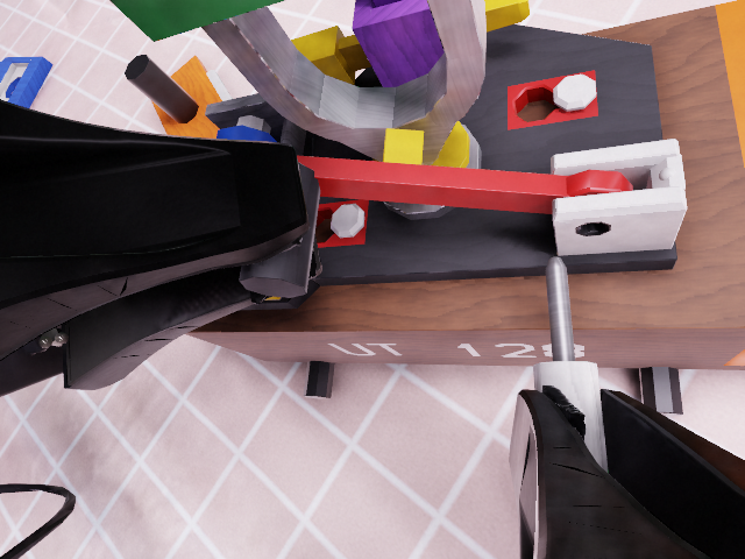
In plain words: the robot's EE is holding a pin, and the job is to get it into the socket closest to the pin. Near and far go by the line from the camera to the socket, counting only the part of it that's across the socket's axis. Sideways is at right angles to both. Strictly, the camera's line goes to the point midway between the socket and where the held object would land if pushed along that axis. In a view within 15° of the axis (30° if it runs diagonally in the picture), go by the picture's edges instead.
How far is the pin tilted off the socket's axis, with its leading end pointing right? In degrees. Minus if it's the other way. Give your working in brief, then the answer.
Leading end at (554, 257)
30 mm back along its center line: (565, 380)
If it were straight, that would be at (559, 379)
The difference has a component of 6.0 px right
At about 4.64 px/mm, that's 6.0 / 4.64 = 1.3 mm
Its rear end leans asin(1.3 / 30) = 2° that way, so its leading end points left
So: -2

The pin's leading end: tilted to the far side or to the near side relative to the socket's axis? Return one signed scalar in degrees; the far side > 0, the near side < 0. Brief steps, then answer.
Leading end at (554, 257)
30 mm back along its center line: (565, 380)
If it were straight, that would be at (559, 379)
The difference has a component of 1.6 px to the far side
At about 0.69 px/mm, that's 1.6 / 0.69 = 2.3 mm
Its rear end leans asin(2.3 / 30) = 4° that way, so its leading end points to the near side
So: -4
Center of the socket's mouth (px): (592, 229)
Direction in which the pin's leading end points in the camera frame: [0.02, -0.96, 0.27]
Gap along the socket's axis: 7.2 mm
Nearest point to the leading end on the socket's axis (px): (594, 256)
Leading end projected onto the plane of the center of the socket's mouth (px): (553, 231)
